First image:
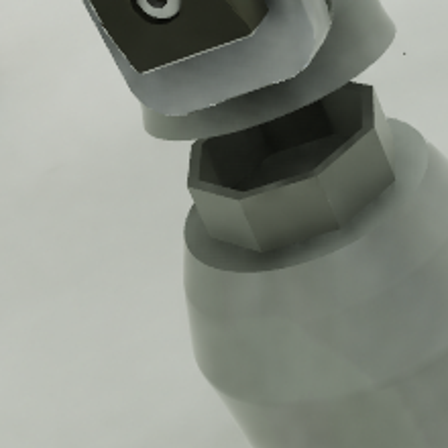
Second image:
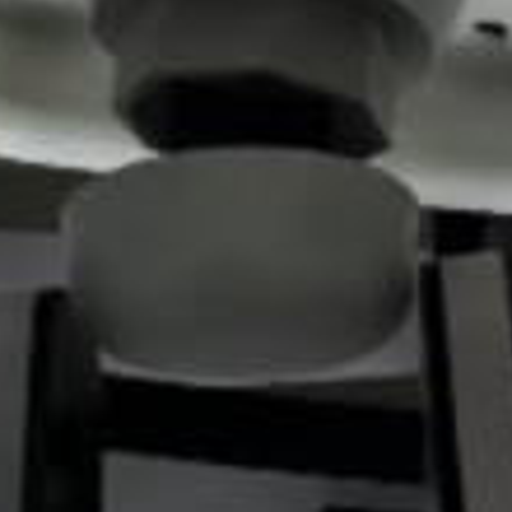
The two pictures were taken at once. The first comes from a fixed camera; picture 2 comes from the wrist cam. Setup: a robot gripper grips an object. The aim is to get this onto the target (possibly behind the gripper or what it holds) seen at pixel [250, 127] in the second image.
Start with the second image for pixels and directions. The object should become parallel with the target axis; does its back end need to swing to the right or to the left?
Left
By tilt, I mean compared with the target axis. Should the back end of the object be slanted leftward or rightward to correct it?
It should be slanted leftward.
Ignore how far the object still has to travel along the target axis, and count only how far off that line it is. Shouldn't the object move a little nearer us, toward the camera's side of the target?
Yes
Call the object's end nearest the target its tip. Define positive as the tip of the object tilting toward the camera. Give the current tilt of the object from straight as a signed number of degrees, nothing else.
-3
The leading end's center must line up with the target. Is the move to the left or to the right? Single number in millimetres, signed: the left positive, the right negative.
0.2
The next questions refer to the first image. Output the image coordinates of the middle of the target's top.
[279, 135]
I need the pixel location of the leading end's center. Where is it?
[267, 74]
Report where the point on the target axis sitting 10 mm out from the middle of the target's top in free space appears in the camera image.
[248, 63]
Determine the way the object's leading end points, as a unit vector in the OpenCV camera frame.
[0.40, 0.83, 0.38]
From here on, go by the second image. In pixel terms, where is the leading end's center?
[240, 223]
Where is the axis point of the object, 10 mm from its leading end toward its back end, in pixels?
[243, 337]
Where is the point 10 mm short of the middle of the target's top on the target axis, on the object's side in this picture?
[236, 239]
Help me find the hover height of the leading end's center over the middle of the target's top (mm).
8.1 mm
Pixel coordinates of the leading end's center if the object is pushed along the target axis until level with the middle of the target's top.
[252, 134]
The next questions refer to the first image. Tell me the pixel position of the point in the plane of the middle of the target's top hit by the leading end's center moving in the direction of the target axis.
[292, 133]
